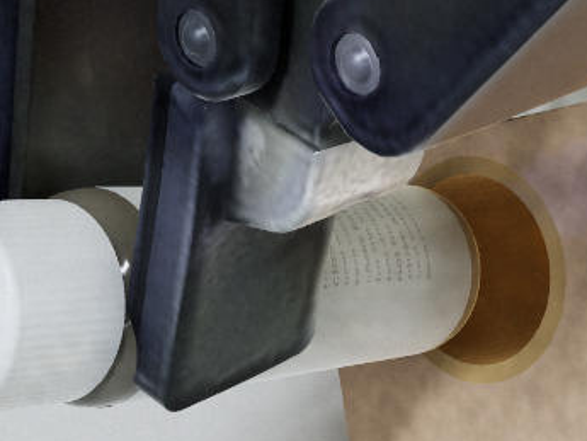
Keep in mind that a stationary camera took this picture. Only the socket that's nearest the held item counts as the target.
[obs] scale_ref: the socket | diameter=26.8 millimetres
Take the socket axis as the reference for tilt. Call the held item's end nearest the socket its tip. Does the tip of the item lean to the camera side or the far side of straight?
It leans to the far side, by 5°.
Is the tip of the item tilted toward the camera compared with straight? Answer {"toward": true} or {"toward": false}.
{"toward": false}
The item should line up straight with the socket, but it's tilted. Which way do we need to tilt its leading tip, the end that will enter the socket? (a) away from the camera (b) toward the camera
b
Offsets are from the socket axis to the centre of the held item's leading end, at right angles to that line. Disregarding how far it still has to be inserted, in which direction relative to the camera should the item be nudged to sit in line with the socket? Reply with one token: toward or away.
toward
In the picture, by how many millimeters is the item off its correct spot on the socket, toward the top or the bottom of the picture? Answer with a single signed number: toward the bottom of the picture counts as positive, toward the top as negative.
-2 mm
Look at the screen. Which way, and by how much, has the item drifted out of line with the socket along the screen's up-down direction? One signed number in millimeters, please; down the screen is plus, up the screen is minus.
-2 mm
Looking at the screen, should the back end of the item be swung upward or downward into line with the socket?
downward
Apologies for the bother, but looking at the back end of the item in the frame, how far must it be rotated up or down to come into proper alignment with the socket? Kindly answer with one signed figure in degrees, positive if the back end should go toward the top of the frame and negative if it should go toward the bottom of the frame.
-3°
